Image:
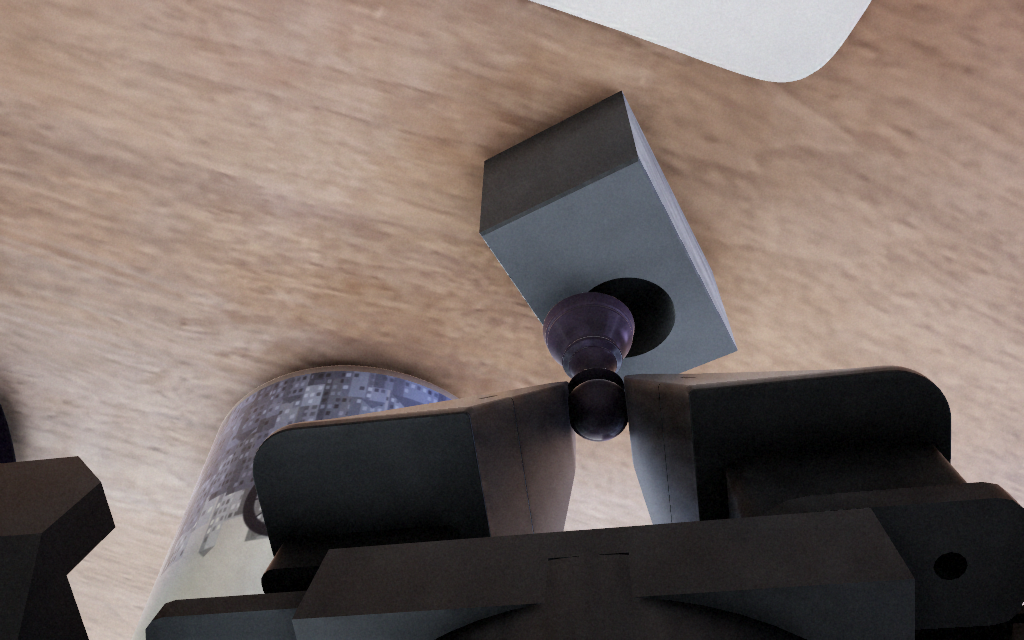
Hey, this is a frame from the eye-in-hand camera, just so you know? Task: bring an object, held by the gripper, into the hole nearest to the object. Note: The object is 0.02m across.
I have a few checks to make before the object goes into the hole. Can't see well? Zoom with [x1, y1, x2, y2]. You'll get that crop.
[470, 180, 750, 460]
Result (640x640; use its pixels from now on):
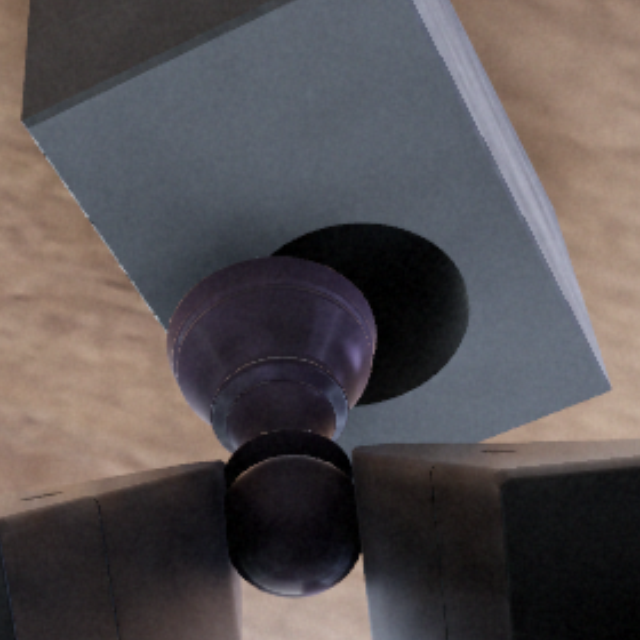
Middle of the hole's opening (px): [352, 318]
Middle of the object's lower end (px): [270, 340]
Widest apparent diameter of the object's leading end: 210 px
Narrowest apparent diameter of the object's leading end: 164 px
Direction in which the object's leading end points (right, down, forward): [0.00, -0.61, 0.80]
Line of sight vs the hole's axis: 38°

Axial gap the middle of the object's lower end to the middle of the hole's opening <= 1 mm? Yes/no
No
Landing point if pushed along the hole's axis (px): [265, 295]

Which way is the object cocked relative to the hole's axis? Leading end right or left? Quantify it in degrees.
Left, 1°

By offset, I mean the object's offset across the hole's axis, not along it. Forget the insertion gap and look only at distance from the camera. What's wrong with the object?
Too close to the camera.

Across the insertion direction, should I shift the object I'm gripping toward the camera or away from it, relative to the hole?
I should shift it away from the camera.
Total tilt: 1°
